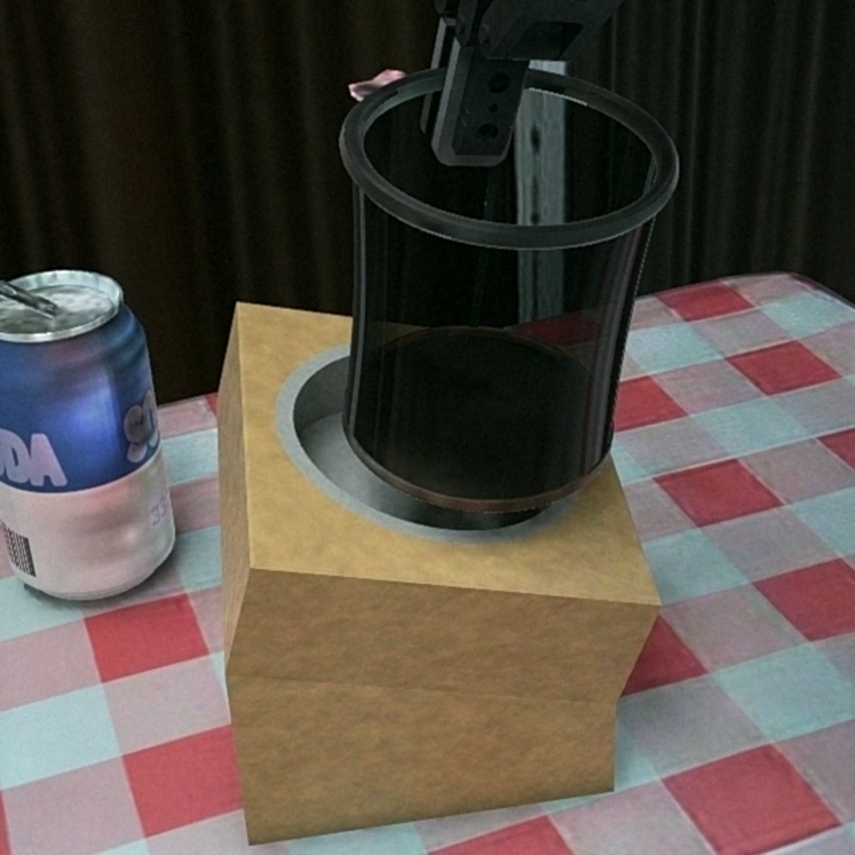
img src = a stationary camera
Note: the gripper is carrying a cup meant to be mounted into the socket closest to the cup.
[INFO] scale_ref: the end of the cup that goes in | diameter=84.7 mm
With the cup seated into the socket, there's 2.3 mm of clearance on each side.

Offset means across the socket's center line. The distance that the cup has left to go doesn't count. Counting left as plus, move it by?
12 mm
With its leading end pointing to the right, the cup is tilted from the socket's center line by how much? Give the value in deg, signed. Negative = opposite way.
+9.0
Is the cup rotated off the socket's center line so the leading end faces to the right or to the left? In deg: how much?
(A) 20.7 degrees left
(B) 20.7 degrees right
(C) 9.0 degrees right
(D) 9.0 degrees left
C
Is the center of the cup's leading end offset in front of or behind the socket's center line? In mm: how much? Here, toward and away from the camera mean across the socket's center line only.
5 mm in front
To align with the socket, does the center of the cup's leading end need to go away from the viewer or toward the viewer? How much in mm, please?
5 mm away
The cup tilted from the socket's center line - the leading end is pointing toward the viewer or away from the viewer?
away
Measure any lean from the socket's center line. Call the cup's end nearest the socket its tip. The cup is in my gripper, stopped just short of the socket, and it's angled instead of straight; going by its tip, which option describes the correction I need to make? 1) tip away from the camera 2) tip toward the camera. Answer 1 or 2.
2
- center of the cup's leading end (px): (477, 418)
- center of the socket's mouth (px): (430, 434)
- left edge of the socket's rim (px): (296, 391)
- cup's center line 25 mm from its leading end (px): (485, 354)
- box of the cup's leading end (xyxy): [341, 335, 611, 513]
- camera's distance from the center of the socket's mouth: 49.1 cm
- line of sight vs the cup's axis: 50.3 degrees
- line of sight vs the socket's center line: 53.9 degrees
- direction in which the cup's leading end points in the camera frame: [-0.07, 0.76, 0.65]
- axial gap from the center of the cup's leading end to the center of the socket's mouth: 15 mm
